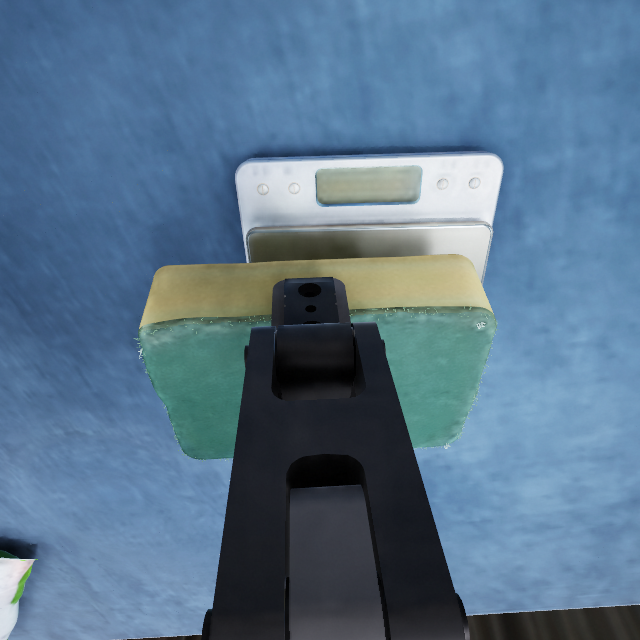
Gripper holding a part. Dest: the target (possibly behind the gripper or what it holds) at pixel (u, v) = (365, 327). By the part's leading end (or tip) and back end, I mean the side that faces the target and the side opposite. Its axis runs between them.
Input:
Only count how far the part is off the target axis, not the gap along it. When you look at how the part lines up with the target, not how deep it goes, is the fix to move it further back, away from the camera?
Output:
Yes

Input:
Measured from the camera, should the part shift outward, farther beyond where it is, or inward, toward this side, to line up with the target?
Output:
Outward

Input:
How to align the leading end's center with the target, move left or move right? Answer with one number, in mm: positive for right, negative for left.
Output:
19.7

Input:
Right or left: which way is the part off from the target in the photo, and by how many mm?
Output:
Left, 19.7 mm

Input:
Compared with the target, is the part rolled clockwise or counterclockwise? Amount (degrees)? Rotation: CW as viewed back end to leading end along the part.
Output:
Clockwise, 1°

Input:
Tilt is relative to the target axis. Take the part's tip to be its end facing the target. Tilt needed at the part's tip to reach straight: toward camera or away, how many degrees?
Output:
Away, 6°

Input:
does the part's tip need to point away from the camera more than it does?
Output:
yes

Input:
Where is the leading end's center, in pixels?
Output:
(318, 336)

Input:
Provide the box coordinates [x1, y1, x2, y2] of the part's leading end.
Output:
[150, 251, 479, 402]

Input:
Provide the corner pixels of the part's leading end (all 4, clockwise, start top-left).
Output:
(150, 264), (479, 251), (444, 389), (192, 402)

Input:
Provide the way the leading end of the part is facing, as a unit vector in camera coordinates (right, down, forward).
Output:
[-0.05, -0.64, 0.77]

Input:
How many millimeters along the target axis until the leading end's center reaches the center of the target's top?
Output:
28.9 mm

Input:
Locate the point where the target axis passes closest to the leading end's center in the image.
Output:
(371, 368)

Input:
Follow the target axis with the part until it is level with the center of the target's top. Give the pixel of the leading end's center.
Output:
(319, 297)
